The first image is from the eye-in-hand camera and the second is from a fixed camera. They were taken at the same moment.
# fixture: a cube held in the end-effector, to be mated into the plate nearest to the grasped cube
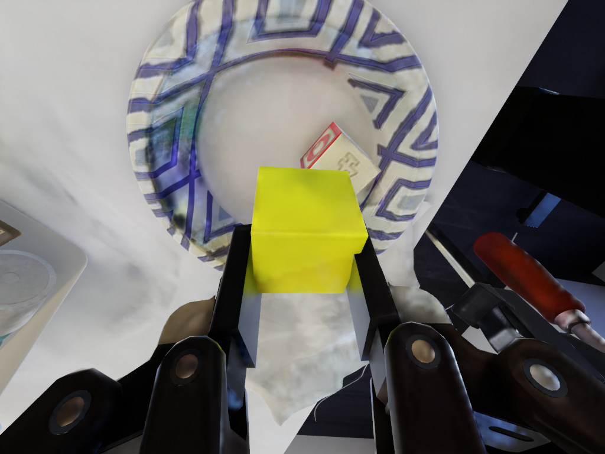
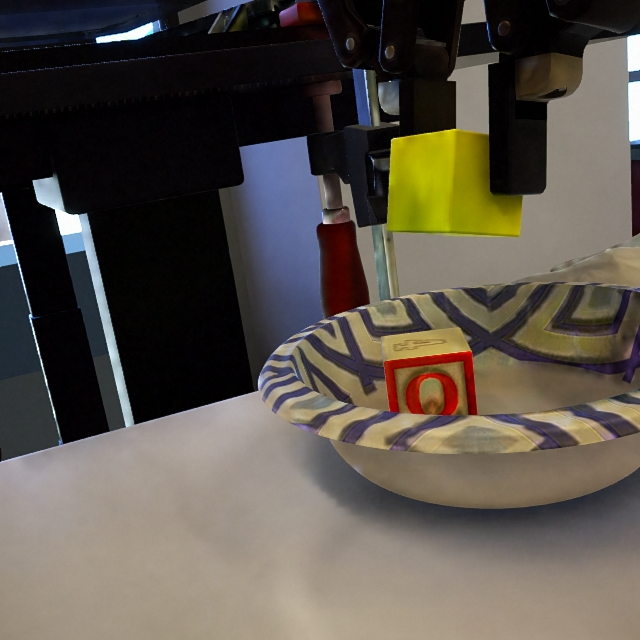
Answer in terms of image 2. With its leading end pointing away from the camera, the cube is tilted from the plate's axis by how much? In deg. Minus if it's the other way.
-11
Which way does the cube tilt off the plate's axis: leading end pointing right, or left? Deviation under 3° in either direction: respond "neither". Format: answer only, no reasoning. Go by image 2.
Left
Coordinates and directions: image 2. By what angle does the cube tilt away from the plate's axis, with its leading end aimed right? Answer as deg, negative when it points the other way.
-8
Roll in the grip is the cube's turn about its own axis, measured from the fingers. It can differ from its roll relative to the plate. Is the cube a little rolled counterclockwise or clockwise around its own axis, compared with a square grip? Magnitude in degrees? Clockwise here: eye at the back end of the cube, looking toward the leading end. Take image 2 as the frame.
Clockwise, 8°
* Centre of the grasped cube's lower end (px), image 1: (300, 201)
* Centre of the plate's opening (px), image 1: (287, 181)
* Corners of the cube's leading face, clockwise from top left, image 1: (258, 164), (348, 170), (332, 230), (260, 228)
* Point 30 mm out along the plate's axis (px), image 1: (286, 210)
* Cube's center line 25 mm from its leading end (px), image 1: (304, 256)
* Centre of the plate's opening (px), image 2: (487, 340)
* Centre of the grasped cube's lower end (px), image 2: (452, 234)
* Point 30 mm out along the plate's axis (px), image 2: (480, 249)
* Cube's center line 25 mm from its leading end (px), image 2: (456, 153)
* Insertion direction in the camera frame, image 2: [0.13, 0.96, 0.26]
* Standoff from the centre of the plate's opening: 36.0 mm
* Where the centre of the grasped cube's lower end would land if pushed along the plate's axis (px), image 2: (461, 343)
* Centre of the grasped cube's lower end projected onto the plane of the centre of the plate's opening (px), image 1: (298, 168)
